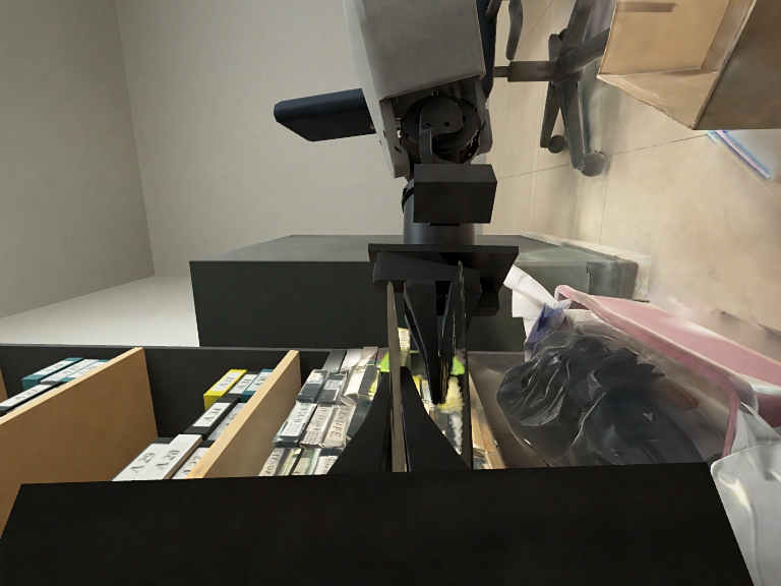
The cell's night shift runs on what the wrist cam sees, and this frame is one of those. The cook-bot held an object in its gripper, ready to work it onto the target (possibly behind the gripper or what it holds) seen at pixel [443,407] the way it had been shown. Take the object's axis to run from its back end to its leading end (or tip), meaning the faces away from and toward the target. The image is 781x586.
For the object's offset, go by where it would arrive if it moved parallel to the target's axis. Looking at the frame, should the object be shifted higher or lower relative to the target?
Lower
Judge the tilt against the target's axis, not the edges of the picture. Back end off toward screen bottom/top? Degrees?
Toward screen bottom, 3.4°
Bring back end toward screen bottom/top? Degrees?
Toward screen top, 3.4°
